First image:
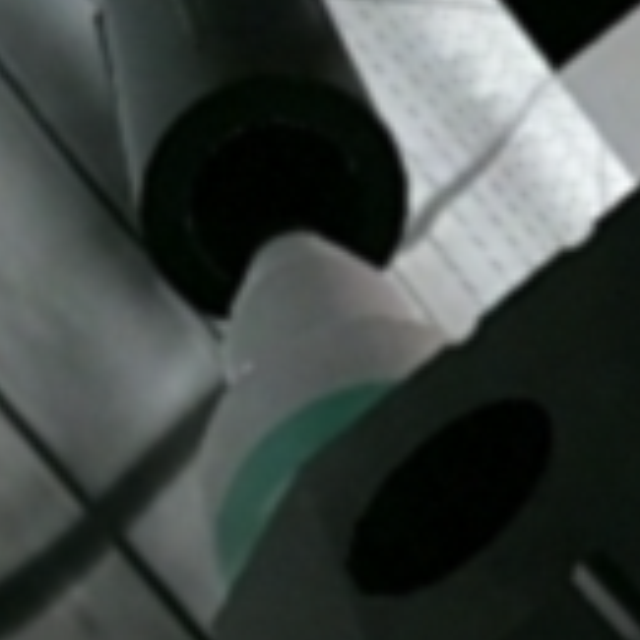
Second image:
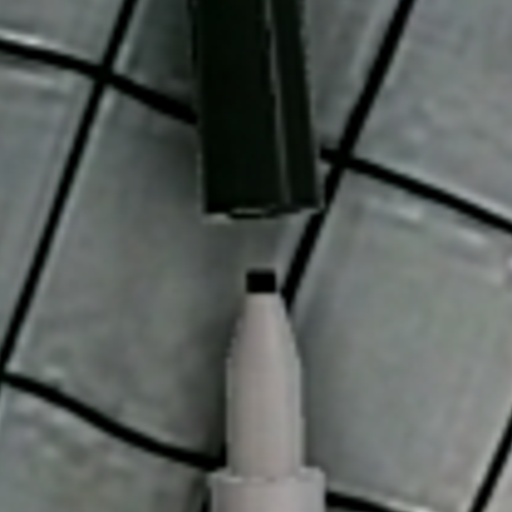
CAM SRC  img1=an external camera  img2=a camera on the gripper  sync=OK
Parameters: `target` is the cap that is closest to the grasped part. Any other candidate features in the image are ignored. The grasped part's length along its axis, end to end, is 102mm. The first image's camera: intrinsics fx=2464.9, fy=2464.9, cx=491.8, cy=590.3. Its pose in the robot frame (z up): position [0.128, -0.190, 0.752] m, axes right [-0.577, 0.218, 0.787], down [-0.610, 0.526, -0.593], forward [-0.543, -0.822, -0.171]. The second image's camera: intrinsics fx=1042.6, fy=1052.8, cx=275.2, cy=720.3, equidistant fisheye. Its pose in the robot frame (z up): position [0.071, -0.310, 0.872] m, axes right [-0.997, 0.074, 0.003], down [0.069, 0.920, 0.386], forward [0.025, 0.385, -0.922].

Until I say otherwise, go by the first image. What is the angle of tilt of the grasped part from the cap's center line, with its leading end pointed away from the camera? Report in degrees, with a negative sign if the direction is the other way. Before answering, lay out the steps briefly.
Leading end at (287, 253)
20 mm back along its center line: (341, 403)
If it were straight, that would be at (348, 423)
The difference has a component of 20.9 px nearer to the camera
At about 17.97 px/mm, that's 20.9 / 17.97 = 1.2 mm
Its tail end leans asin(1.2 / 20) = 3° that way, so its leading end points further from the camera
=> 3
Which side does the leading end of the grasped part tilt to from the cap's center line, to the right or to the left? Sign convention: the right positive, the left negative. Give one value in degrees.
0
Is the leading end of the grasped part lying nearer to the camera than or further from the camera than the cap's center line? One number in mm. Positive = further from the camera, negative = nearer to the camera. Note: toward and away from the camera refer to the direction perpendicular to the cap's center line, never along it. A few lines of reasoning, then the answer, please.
The first image: leading end at (287, 253), cap at (276, 207)
The second image: leading end at (261, 271), cap at (263, 214)
Let g be the gap along the axis, d the offset away from the first image's camera, and s the offset to the right in the first image
s ≈ -0.3 mm
In the first image it looks 2.5 mm out along the axis: 0.42 g + 0.91 d = 2.5
In the second image it looks 7.6 mm out along the axis: 1.0 g + 0.03 d - 0.08 s = 7.6
Solving: g = 7.6 mm, d = -0.8 mm
=> -0.8
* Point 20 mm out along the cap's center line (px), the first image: (333, 362)
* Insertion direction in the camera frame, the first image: [-0.22, -0.53, 0.82]
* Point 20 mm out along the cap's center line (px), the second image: (274, 362)
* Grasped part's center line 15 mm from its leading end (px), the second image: (264, 382)
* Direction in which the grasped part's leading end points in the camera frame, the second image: [-0.02, -0.93, -0.37]
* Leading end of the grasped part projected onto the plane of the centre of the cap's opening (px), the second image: (257, 215)
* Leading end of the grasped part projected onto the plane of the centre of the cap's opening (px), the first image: (268, 199)
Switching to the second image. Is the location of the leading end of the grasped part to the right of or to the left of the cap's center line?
Left
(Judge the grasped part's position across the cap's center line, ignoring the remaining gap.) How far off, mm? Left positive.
0.8 mm
